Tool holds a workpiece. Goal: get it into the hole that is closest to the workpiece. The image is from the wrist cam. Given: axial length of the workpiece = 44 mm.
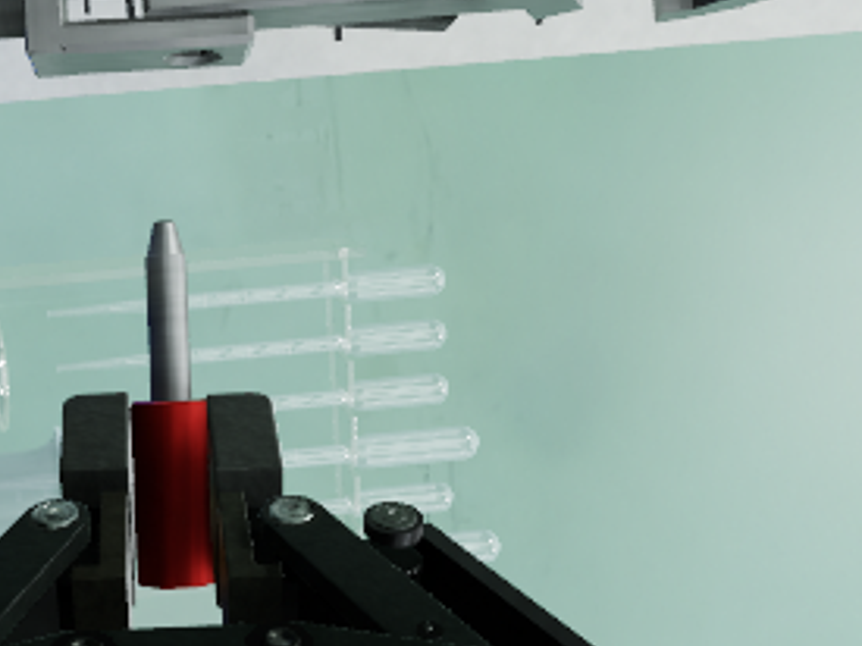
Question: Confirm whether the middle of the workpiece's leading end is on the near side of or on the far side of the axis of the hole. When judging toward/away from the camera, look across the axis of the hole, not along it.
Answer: far side
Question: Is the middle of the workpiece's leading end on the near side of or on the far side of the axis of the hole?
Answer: far side
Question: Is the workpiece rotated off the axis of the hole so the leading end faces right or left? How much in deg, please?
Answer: 1° right
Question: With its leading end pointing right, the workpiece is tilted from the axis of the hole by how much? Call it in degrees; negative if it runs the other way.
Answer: 1
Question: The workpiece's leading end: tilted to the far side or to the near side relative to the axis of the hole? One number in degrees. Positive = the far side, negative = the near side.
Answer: 1
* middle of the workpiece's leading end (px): (164, 221)
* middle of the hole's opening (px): (193, 57)
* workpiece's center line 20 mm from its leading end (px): (170, 386)
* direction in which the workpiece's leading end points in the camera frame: [-0.04, -1.00, 0.00]
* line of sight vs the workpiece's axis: 83°
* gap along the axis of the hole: 18.5 mm
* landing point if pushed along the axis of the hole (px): (154, 68)
